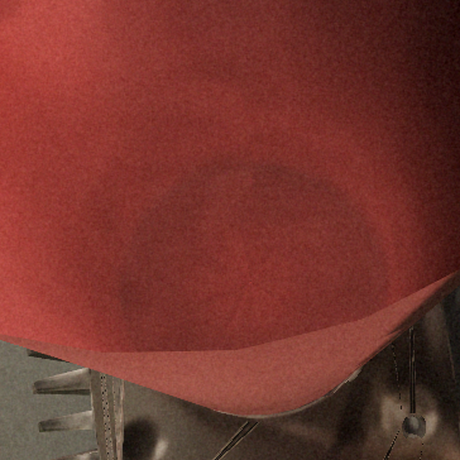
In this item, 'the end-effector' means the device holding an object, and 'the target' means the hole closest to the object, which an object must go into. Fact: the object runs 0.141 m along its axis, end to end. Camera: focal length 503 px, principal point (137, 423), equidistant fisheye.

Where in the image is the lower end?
(250, 281)
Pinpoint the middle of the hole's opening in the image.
(254, 289)
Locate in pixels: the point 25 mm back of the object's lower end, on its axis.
(237, 223)
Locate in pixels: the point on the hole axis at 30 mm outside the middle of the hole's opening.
(236, 239)
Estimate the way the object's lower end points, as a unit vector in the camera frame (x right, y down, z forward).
[0.28, 0.03, 0.96]
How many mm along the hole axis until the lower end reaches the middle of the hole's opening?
Can't tell exactly when looking along the axis: probably 4 to 15 mm. A side view would settle it.
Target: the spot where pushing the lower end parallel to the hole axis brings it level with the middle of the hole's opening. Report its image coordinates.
(253, 290)
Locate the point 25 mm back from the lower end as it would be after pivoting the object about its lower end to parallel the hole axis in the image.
(232, 235)
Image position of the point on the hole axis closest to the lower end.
(251, 280)
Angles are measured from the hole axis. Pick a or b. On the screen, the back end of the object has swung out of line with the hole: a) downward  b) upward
b
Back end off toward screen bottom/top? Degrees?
Toward screen top, 4°
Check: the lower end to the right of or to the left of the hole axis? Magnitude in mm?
0 mm
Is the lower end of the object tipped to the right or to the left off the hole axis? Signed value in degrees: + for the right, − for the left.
-1
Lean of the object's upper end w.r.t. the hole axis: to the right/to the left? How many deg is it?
1° right
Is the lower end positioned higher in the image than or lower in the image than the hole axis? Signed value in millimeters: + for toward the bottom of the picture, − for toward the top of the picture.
0
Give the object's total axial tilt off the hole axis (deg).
4
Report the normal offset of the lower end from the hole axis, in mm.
0
